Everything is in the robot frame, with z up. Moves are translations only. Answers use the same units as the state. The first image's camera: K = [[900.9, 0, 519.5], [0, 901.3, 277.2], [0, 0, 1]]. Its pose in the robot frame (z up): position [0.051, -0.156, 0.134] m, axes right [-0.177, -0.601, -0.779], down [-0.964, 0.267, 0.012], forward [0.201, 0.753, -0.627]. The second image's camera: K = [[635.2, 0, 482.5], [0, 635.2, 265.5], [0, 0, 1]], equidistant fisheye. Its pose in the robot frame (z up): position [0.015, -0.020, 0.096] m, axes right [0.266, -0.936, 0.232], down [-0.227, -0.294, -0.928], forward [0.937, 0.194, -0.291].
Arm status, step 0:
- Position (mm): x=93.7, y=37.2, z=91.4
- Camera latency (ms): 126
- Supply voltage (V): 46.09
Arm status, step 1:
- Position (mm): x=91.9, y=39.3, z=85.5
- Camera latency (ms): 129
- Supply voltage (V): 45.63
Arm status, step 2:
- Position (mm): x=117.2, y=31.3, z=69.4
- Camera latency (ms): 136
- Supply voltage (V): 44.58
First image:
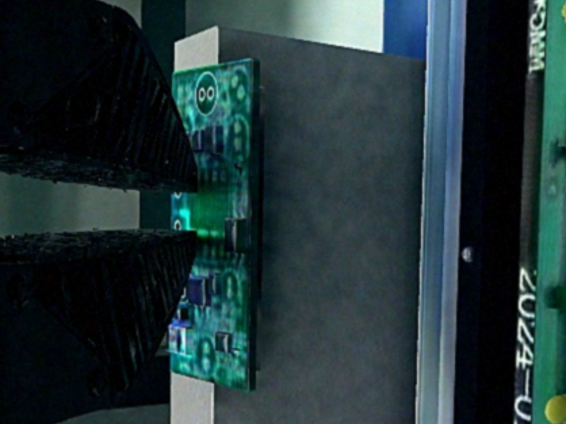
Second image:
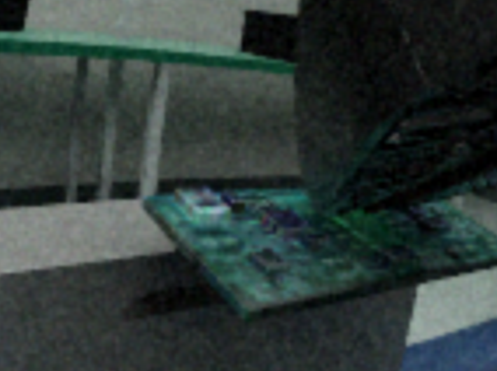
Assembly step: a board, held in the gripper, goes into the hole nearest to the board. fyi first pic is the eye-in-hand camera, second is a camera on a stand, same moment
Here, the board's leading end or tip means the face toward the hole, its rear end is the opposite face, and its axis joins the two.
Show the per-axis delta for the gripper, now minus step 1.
x=25.3, y=-8.0, z=-16.1

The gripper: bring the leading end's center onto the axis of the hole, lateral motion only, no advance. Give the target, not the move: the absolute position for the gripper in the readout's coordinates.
x=116.2, y=31.6, z=49.7

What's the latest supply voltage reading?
44.58 V
